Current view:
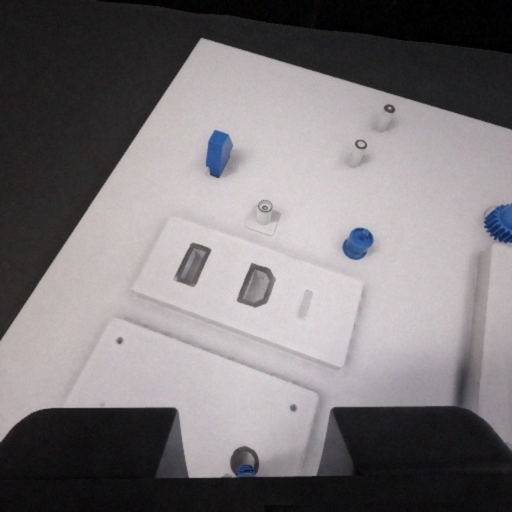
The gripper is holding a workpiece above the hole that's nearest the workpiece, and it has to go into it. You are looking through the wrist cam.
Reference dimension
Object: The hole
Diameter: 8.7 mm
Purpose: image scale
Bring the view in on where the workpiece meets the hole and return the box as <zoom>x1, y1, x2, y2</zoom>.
<zoom>200, 412, 300, 512</zoom>
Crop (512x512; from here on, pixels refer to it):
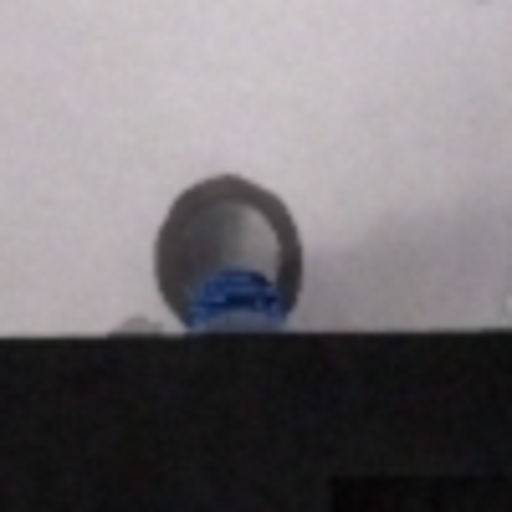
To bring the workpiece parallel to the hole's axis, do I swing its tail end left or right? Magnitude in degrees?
Unclear from this view: probably between 28° left and 16° right. I'd look again from closer, or from another side.
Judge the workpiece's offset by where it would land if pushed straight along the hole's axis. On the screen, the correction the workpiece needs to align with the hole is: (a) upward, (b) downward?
(a) upward
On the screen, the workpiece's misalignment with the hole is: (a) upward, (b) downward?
(b) downward
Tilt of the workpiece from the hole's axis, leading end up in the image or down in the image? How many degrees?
Hard to tell from this view: probably between 21° up and 18° down. A closer look or another angle would help.
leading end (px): [237, 321]
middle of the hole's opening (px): [228, 259]
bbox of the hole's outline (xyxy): [177, 201, 280, 318]
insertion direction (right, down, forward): [-0.06, 0.42, 0.90]
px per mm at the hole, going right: 11.6
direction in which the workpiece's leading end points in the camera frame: [-0.03, 0.25, 0.97]
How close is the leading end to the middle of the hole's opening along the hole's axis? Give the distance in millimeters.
Can't tell exactly from nearly end-on: roughly 0 to 14 mm. A side view would help.
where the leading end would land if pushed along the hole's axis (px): [235, 317]
